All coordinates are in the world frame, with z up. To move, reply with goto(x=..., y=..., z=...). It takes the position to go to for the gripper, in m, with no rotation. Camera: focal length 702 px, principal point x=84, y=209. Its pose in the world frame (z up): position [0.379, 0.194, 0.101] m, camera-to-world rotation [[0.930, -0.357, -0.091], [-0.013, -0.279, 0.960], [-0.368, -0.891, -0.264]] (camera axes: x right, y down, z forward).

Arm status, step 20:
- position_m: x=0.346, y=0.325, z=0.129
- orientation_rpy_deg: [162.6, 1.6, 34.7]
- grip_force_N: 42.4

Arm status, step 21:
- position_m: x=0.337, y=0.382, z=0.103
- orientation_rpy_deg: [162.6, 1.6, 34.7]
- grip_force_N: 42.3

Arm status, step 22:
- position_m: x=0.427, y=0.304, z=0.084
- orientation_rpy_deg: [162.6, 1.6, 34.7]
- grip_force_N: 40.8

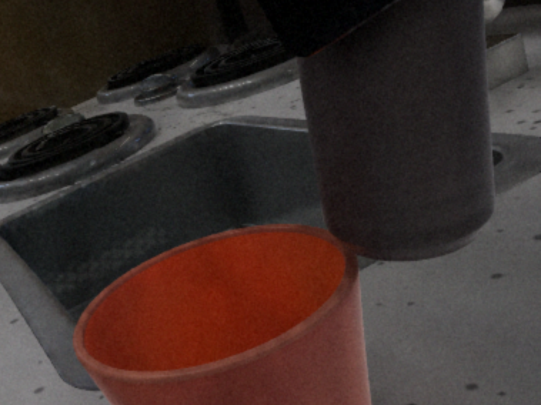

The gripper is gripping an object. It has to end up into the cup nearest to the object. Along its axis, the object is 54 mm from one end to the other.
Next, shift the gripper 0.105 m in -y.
goto(x=0.427, y=0.199, z=0.084)
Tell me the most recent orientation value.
[162.6, 1.6, 34.7]
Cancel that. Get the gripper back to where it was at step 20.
goto(x=0.346, y=0.325, z=0.129)
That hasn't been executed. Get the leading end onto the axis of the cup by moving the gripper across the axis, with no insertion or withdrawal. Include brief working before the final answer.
Now at x=0.427, y=0.304, z=0.084
Move by x=-0.037, y=0.011, z=0.000
x: 0.427 - 0.037 = 0.390
y: 0.304 + 0.011 = 0.315
z: 0.084 + 0.000 = 0.084
So: goto(x=0.390, y=0.315, z=0.084)
